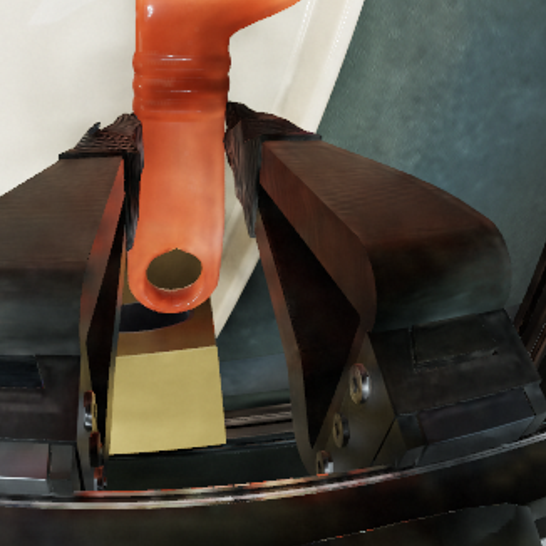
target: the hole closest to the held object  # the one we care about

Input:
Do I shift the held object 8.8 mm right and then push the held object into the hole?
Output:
No. That move goes the wrong way. Tilt the held object's back end 11.0° left and 2.4° towards the camera, pivoting on its leading end. Move the held object 8.8 mm left. Then push it straight in.

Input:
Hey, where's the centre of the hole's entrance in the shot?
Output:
(140, 316)

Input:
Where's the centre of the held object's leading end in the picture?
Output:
(170, 307)

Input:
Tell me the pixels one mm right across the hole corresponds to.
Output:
3.5

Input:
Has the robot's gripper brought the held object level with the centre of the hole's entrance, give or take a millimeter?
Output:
yes

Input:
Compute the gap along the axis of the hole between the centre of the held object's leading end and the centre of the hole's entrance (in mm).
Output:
0.8

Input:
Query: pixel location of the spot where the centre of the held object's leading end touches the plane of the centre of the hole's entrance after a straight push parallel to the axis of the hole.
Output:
(170, 309)

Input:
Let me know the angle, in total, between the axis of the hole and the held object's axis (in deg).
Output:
11.2
